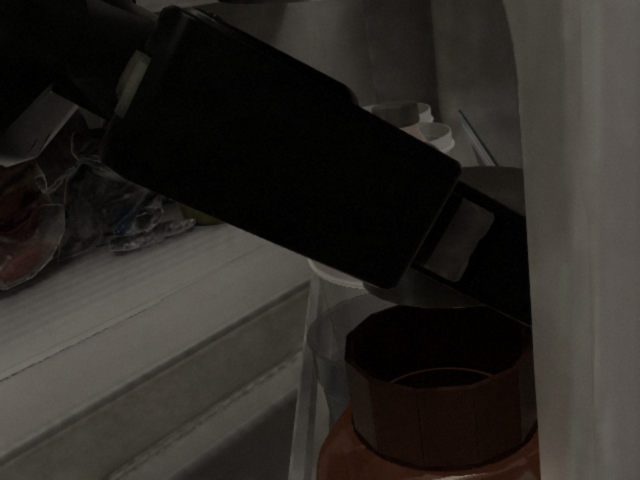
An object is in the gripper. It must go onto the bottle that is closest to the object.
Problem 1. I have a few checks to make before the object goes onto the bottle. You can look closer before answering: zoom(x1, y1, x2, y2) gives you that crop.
zoom(290, 130, 640, 480)
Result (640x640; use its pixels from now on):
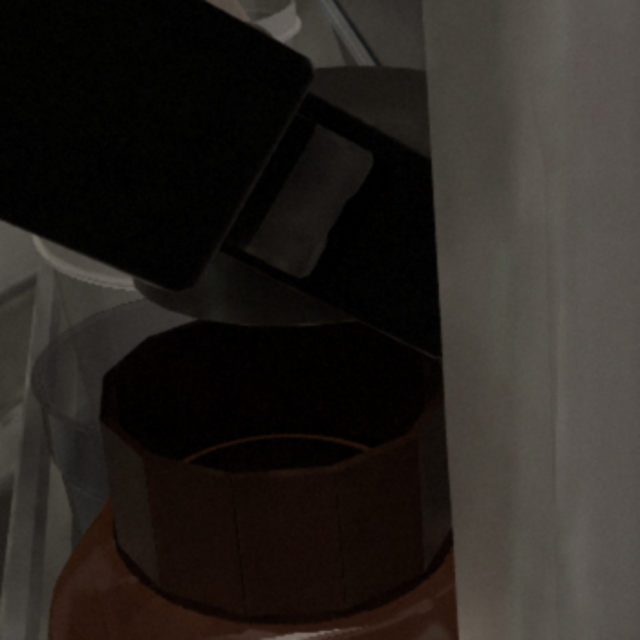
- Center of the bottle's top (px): [268, 381]
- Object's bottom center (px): [310, 255]
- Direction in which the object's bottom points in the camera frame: [0.15, 0.95, 0.28]
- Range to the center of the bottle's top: 17.8 cm
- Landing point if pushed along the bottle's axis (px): [314, 309]

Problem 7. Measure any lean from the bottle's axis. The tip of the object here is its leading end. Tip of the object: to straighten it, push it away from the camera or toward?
Away

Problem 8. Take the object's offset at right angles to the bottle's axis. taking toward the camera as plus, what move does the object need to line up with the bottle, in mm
+22 mm

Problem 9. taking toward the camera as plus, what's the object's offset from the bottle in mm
-22 mm

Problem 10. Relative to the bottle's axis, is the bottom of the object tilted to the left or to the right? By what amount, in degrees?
1° right
